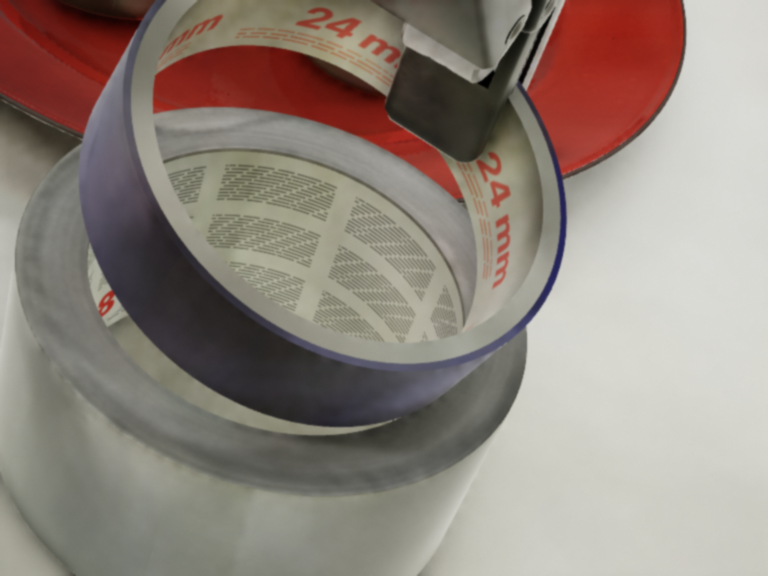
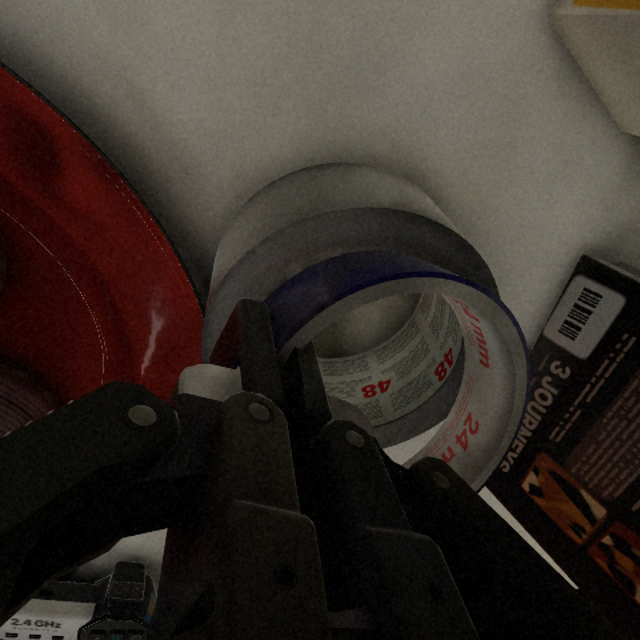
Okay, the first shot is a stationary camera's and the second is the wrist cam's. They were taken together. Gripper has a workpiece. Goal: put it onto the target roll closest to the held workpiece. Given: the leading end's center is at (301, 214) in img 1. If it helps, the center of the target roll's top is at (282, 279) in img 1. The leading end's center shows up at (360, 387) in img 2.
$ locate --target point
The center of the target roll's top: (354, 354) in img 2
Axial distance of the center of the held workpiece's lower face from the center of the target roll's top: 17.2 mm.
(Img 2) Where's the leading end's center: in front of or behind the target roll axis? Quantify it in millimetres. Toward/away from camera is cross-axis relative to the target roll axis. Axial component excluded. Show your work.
Img 2: leading end at (360, 387), target roll at (354, 354)
Img 1: leading end at (301, 214), target roll at (282, 279)
Let g be the gap along the axis, d the offset away from img 2's camera, and s the offset to the right in img 2
s ≈ -1.0 mm
In img 2 it looks 10.7 mm out along the axis: 0.61 g + 0.79 d = 10.7
In img 1 it looks 13.0 mm out along the axis: 0.72 g - 0.27 d - 0.64 s = 13.0
Solving: g = 17.3 mm, d = 0.2 mm
So: behind, 0.2 mm

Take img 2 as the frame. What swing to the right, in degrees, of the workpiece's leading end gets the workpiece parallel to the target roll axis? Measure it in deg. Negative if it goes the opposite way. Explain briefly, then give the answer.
Leading end at (360, 387)
20 mm back along its center line: (388, 420)
If it were straight, that would be at (372, 434)
The difference has a component of 19.3 px to the right
At about 3.59 px/mm, that's 19.3 / 3.59 = 5.4 mm
Its back end leans asin(5.4 / 20) = 16° that way, so its leading end points to the left
So: +16

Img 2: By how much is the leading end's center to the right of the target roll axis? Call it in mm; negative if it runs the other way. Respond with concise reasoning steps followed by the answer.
Leading end at (360, 387), target roll at (354, 354)
Gap along the axis ≈ 17.2 mm
Pushed straight on, it lands at (352, 355)
Its miss has a component of 2.9 px to the left
Scale that way ≈ 2.9 px/mm
Offset = 2.9 / 2.9 = 1.0 mm
So: -1.0

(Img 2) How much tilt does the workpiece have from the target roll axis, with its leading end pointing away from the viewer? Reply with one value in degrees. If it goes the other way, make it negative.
+8

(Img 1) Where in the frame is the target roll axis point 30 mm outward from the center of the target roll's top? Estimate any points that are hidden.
(320, 168)

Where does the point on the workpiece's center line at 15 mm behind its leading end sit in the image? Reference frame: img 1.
(335, 174)

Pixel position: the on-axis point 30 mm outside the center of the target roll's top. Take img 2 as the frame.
(371, 415)

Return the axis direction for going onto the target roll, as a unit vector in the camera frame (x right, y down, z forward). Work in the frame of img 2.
[-0.10, -0.58, 0.81]

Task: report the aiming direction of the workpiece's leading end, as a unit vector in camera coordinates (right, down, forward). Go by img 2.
[-0.33, -0.38, 0.86]

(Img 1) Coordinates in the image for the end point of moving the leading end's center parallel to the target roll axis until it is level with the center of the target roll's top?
(280, 276)

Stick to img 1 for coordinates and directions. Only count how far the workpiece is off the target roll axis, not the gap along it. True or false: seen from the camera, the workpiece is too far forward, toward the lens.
False

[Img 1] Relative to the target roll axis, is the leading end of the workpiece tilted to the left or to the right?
left

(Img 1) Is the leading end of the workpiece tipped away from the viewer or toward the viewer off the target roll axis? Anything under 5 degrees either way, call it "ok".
away

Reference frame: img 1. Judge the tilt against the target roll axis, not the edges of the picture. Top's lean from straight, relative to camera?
12° toward the camera.
